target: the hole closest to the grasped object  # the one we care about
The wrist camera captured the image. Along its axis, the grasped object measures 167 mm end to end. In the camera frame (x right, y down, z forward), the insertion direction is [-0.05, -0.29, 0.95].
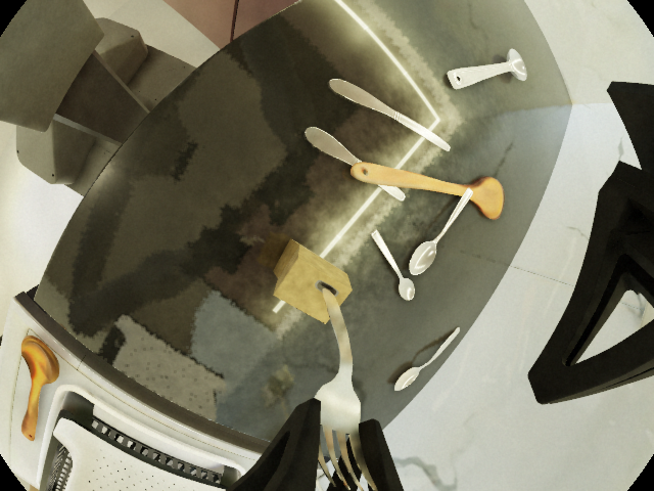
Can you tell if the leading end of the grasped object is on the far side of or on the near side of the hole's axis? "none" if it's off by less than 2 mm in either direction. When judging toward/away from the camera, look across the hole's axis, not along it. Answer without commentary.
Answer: none
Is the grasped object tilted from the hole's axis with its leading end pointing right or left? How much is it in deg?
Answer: 1° left
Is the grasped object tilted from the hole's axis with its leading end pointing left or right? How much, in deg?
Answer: 1° left
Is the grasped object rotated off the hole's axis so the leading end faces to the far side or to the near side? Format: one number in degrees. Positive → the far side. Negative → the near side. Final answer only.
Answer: 6
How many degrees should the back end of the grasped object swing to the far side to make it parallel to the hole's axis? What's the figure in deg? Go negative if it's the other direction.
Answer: 6
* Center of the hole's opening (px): (326, 289)
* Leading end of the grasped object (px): (327, 290)
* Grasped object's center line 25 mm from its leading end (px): (329, 302)
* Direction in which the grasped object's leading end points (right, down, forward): [-0.06, -0.19, 0.98]
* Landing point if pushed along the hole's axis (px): (327, 289)
